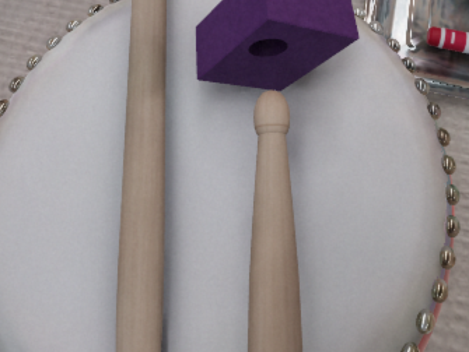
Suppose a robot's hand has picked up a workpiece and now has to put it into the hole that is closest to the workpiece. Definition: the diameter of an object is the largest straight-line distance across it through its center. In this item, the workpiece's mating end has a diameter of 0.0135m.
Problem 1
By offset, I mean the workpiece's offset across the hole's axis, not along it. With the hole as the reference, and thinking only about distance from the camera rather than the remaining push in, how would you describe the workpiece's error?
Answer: Further from the camera than the target
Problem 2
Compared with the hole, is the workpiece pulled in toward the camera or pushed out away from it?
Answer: Pushed out
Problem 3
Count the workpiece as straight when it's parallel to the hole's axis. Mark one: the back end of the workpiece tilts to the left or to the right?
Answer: left
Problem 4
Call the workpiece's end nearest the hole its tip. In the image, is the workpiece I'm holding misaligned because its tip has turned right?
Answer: Yes
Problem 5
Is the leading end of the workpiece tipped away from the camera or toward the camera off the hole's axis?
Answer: toward
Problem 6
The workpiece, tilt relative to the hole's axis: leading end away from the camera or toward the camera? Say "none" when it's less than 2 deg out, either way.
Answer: toward
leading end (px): (271, 90)
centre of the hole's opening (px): (268, 48)
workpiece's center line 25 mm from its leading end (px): (272, 159)
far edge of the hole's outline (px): (269, 56)
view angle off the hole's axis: 64 deg
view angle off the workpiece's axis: 75 deg
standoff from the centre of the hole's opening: 16.7 mm
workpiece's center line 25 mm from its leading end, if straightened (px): (278, 157)
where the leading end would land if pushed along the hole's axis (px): (267, 50)
